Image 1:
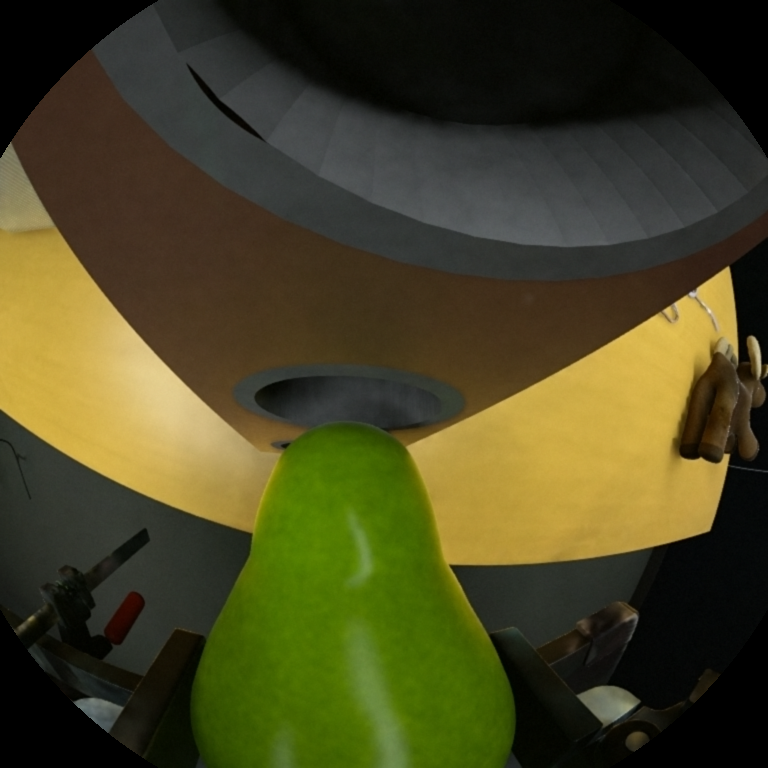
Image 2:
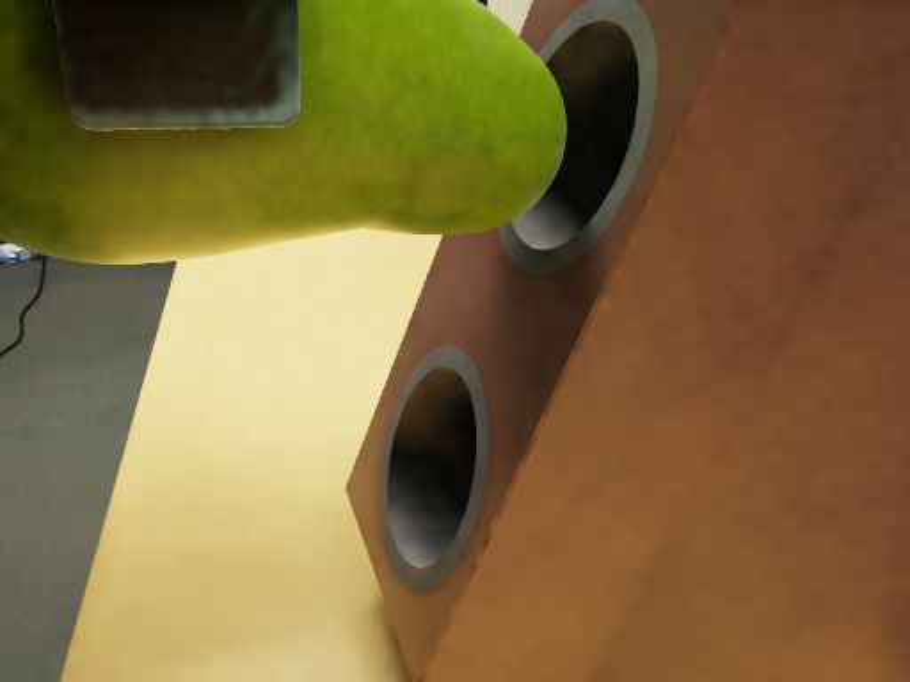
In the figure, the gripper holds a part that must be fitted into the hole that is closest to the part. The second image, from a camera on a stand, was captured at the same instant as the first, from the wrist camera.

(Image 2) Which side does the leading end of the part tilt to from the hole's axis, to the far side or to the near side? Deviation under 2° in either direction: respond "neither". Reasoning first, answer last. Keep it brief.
Leading end at [544, 160]
30 mm back along its center line: [375, 97]
If it were straight, that would be at [371, 107]
The difference has a component of 1.1 px to the near side
At about 2.07 px/mm, that's 1.1 / 2.07 = 0.5 mm
Its rear end leans asin(0.5 / 30) = 1° that way, so its leading end points to the far side
Answer: neither

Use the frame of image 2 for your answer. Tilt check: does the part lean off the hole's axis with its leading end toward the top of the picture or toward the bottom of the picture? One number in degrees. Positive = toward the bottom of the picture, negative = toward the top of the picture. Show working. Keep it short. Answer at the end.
Leading end at [544, 160]
30 mm back along its center line: [375, 97]
If it were straight, that would be at [371, 107]
The difference has a component of 10.4 px toward the top of the picture
At about 7.0 px/mm, that's 10.4 / 7.0 = 1.5 mm
Its rear end leans asin(1.5 / 30) = 3° that way, so its leading end points toward the bottom of the picture
Answer: +3

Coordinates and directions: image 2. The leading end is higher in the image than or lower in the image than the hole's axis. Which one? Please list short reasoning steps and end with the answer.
Leading end at [544, 160], hole at [566, 136]
Gap along the axis ≈ 2.3 mm
Pushed straight in, it lands at [556, 164]
Its miss has a component of 30.0 px toward the bottom of the picture
Scale that way ≈ 6.38 px/mm
Offset = 30.0 / 6.38 = 4.7 mm
Answer: lower
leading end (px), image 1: [348, 426]
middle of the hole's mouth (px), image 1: [348, 409]
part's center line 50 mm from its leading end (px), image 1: [349, 656]
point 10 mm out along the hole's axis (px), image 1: [346, 460]
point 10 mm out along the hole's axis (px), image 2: [512, 118]
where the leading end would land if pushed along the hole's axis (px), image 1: [348, 415]
